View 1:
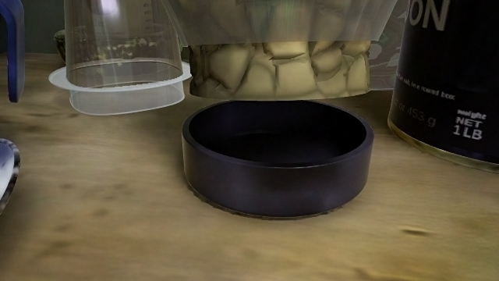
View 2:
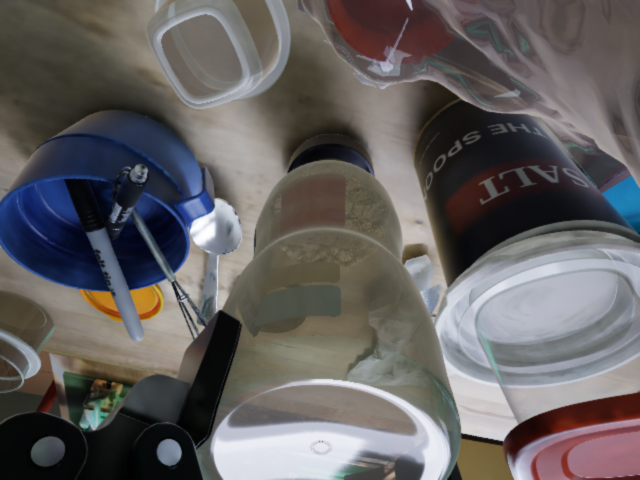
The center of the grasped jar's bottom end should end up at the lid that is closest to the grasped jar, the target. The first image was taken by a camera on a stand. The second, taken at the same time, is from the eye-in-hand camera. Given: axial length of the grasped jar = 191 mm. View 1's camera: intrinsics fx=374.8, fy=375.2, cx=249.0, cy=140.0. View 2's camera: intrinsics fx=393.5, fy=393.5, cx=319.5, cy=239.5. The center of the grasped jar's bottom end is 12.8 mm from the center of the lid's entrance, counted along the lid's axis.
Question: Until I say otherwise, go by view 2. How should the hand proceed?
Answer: Swing the grasped jar's tail end 11 degrees to the far side, pivoting on its leading end. Move the grasped jar 2.7 mm to the near side. Then push it straight in.
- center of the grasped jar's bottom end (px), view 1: (278, 90)
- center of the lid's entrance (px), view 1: (276, 124)
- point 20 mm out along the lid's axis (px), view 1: (278, 66)
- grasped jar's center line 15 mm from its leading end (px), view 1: (278, 42)
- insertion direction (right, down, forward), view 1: [-0.01, 0.92, 0.40]
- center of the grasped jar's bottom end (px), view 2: (329, 197)
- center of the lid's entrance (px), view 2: (330, 184)
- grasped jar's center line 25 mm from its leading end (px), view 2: (329, 212)
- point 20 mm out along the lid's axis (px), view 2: (330, 200)
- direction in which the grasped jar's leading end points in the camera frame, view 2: [0.03, -0.49, 0.87]
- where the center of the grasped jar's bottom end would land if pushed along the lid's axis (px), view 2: (330, 187)
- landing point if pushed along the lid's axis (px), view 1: (277, 127)
